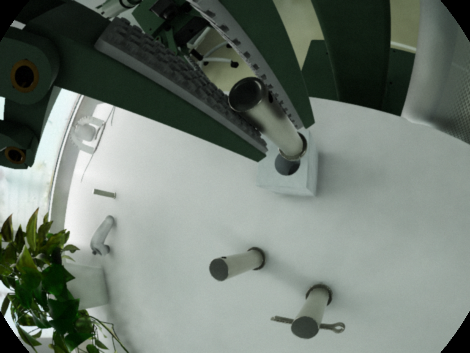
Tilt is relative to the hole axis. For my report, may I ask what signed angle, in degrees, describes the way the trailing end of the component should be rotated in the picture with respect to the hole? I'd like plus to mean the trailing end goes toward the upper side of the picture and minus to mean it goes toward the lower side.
+6°
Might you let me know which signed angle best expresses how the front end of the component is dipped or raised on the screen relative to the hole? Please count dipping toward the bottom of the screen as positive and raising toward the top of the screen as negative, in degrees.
-6°
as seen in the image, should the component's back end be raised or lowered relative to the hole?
it should be raised.
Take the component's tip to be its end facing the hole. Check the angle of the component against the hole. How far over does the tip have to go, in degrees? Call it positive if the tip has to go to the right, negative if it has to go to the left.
+2°
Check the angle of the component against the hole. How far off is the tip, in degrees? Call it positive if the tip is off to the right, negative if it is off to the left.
-2°
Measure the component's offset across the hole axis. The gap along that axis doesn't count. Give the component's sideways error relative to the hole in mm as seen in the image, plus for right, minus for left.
+13.5 mm
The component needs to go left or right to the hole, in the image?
Left
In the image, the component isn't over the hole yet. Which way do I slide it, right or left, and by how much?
Left, 13.5 mm
